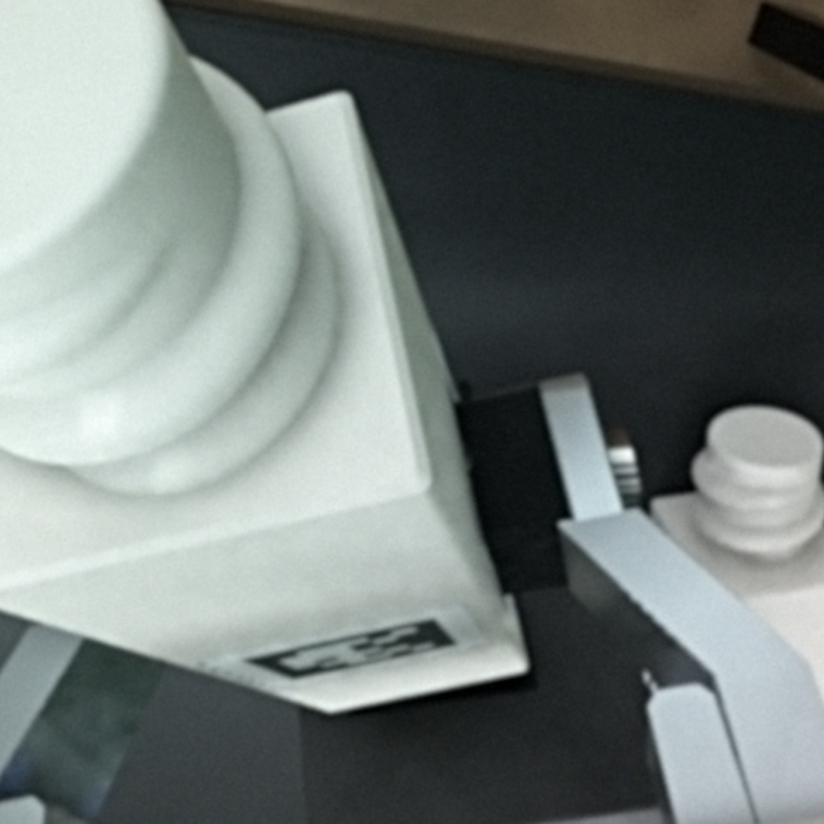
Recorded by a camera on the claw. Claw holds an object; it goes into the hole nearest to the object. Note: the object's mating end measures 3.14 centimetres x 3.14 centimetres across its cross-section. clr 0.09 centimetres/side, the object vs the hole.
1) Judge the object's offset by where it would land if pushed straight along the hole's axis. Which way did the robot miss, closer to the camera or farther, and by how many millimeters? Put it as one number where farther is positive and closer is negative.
-5.6 mm

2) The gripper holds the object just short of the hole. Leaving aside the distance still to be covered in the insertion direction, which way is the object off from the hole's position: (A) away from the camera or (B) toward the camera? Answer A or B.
B

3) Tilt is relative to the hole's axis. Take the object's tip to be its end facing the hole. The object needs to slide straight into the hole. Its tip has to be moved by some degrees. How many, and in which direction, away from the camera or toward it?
13 degrees, toward the camera.

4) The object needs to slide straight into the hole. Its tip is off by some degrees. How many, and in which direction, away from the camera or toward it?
13 degrees, away from the camera.

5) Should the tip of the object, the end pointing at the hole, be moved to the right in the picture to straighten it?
No

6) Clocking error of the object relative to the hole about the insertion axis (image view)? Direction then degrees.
CCW 2 deg

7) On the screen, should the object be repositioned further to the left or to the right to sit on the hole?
It should be repositioned further to the right.

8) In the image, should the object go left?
No
